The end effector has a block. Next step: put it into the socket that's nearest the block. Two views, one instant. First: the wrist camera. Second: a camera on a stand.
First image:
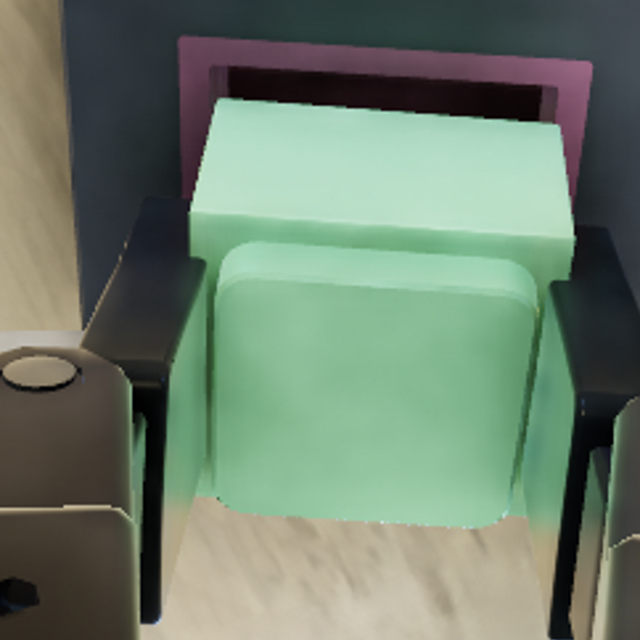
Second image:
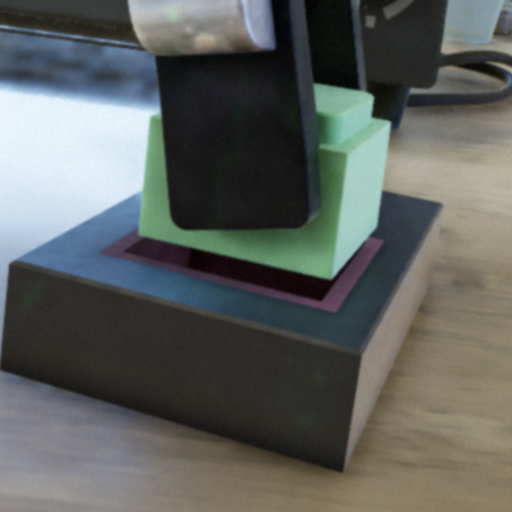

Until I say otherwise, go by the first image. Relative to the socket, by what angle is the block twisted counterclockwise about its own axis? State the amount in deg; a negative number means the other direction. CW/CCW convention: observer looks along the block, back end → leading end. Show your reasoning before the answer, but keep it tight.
Across its leading end, its midline runs from [214, 238] to [539, 262]
Matched to the socket, that would run from [214, 241] to [539, 259]
So it's rolled about 1° clockwise
Answer: -1
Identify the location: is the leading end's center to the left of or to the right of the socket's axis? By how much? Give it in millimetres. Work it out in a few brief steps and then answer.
Leading end at [377, 250], socket at [376, 219]
Gap along the axis ≈ 2.9 mm
Pushed straight in, it lands at [378, 233]
Its miss has a component of 2.8 px right
Scale that way ≈ 10.18 px/mm
Offset = 2.8 / 10.18 = 0.3 mm
Answer: 0.3 mm right
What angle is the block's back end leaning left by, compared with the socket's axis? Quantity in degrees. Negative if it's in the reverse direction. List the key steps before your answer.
Leading end at [377, 250]
20 mm back along its center line: [371, 381]
If it were straight, that would be at [368, 384]
The difference has a component of 1.9 px right
At about 11.57 px/mm, that's 1.9 / 11.57 = 0.2 mm
Its back end leans asin(0.2 / 20) = 1° that way, so its leading end points left
Answer: -1
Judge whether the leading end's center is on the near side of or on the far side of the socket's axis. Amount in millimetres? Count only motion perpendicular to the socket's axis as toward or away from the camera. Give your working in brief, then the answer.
The first image: leading end at [377, 250], socket at [376, 219]
The second image: leading end at [264, 231], socket at [251, 246]
Let g be the gap along the axis, d the offset away from the first image's camera, and s the offset to the right in the first image
s ≈ 0.3 mm
In the first image it looks 3.0 mm out along the axis: 0.56 g + 0.83 d = 3.0
In the second image it looks 2.7 mm out along the axis: 0.95 g - 0.09 d + 0.31 s = 2.7
Solving: g = 2.9 mm, d = 1.7 mm
Answer: 1.7 mm to the far side
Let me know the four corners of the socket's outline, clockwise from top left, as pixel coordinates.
[209, 64], [559, 86], [525, 356], [213, 338]
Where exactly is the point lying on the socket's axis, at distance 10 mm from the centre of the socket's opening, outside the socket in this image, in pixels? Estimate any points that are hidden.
[372, 280]
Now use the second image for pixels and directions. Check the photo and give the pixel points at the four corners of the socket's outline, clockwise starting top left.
[122, 251], [196, 202], [366, 241], [321, 301]
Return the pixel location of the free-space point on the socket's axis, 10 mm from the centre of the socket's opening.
[259, 188]
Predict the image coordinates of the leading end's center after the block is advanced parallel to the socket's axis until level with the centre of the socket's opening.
[261, 248]
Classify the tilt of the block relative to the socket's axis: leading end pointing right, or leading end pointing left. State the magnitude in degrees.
1° right
